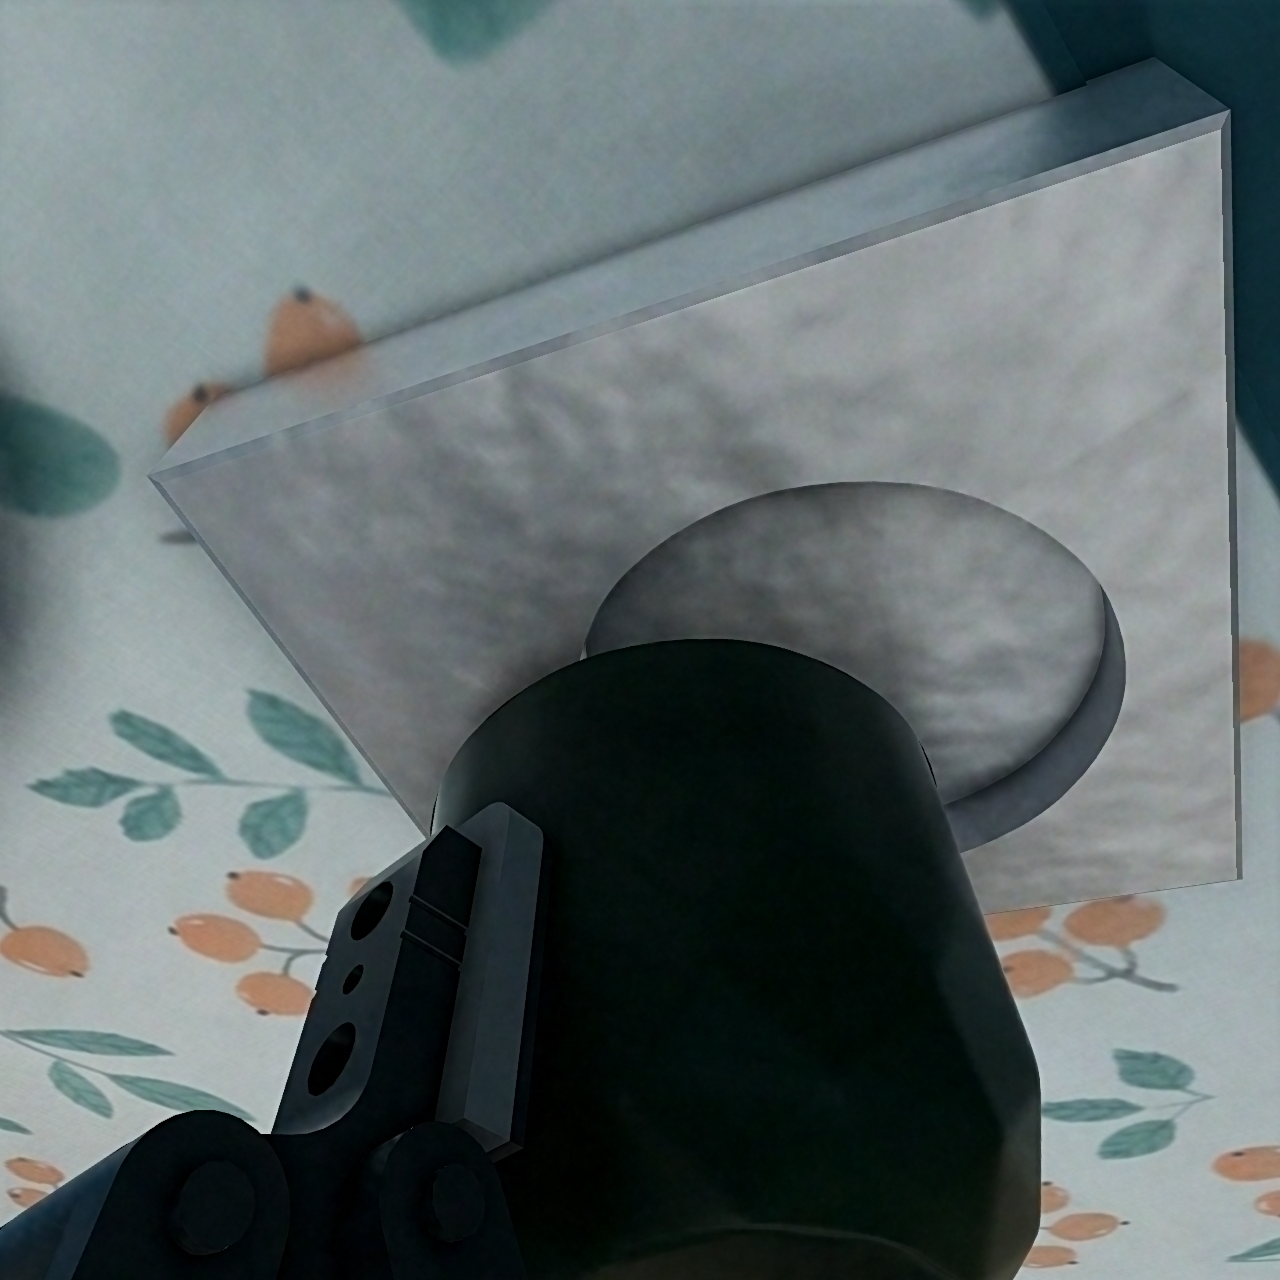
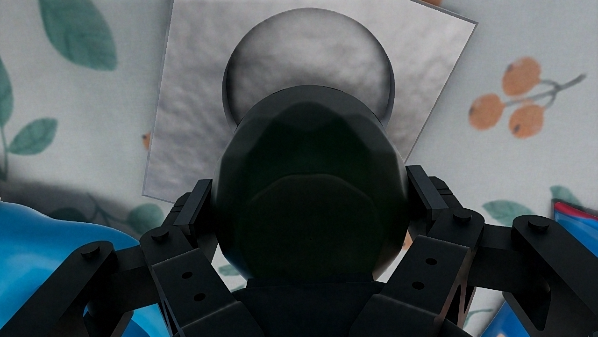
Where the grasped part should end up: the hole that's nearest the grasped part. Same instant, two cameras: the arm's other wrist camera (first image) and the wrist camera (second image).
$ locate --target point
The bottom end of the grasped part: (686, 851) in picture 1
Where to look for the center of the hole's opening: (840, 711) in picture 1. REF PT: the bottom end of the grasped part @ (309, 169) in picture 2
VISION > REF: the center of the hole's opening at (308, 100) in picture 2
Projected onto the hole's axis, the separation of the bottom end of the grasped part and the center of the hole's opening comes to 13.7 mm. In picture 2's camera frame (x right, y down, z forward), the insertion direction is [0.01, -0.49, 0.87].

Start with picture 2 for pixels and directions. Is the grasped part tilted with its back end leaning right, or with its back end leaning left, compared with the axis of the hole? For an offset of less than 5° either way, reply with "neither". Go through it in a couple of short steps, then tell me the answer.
Leading end at (309, 169)
50 mm back along its center line: (309, 214)
If it were straight, that would be at (311, 237)
The difference has a component of 1.2 px left
At about 2.81 px/mm, that's 1.2 / 2.81 = 0.4 mm
Its back end leans asin(0.4 / 50) = 0° that way
Final answer: neither

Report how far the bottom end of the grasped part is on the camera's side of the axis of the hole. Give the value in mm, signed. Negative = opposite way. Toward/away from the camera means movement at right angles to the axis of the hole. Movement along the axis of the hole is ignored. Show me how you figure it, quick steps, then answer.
Picture 2: leading end at (309, 169), hole at (308, 100)
Picture 1: leading end at (686, 851), hole at (840, 711)
Let g be the gap along the axis, d the offset away from picture 2's camera, and s the offset to the right in picture 2
s ≈ -0.6 mm
In picture 2 it looks 31.9 mm out along the axis: 0.33 g + 0.94 d = 31.9
In picture 1 it looks 19.7 mm out along the axis: 0.7 g + 0.36 d + 0.62 s = 19.7
Solving: g = 13.7 mm, d = 29.1 mm
Final answer: -29.1

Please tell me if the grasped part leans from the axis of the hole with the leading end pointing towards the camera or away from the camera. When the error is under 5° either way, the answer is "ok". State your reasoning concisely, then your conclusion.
If it were straight, the grasped part would be seen about 29° from end-on
It's seen about 19° from end-on
Its back end leans 29 - 19 = 10° towards the camera, so its leading end points away from the camera
Final answer: Away

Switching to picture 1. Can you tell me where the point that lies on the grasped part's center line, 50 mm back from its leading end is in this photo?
(726, 1167)

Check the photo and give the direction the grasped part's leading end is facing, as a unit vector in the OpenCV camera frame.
[-0.05, -0.54, 0.84]

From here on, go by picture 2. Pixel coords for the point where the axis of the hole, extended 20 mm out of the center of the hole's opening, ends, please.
(309, 116)

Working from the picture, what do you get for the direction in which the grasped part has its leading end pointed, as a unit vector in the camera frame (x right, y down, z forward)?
[0.03, -0.32, 0.95]

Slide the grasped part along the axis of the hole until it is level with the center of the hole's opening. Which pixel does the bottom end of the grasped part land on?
(309, 155)

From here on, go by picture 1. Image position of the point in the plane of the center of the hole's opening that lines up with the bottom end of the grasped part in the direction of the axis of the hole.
(690, 785)

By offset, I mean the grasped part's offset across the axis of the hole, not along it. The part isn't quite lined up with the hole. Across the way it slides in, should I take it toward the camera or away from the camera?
toward
